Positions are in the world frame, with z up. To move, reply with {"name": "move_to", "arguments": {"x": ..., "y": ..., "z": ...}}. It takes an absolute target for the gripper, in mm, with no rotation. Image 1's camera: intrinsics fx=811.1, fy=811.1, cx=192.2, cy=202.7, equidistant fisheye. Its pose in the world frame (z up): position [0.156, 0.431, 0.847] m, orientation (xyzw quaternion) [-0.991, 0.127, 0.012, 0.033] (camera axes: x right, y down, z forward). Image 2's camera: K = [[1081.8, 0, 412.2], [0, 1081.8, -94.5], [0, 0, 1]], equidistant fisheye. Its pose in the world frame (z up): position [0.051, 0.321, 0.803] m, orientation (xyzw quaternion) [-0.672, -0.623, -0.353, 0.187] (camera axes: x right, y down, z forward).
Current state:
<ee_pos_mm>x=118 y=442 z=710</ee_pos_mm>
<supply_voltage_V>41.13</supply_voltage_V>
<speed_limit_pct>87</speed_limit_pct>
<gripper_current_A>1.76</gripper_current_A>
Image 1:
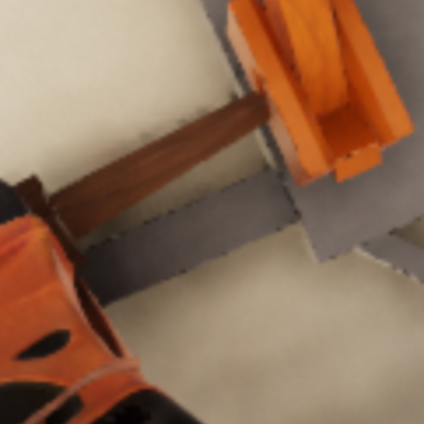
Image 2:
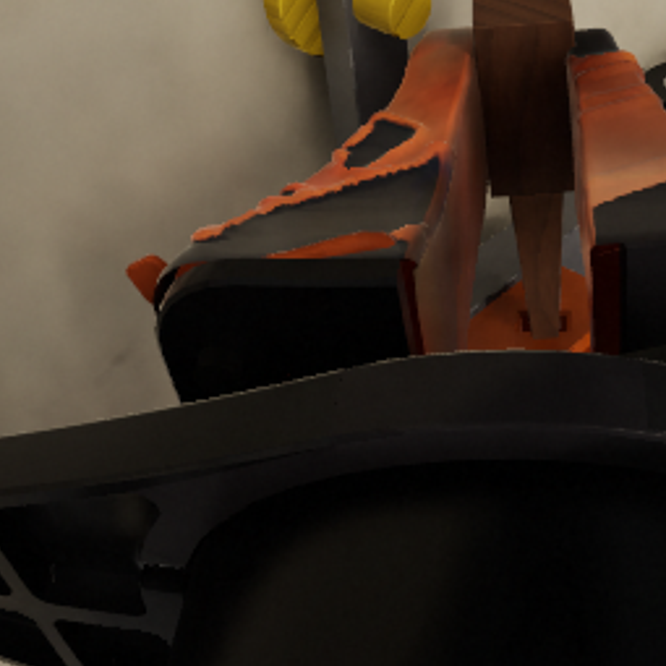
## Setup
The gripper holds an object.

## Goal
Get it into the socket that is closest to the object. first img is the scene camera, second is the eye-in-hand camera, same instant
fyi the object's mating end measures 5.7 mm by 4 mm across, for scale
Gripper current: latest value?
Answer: 1.76 A
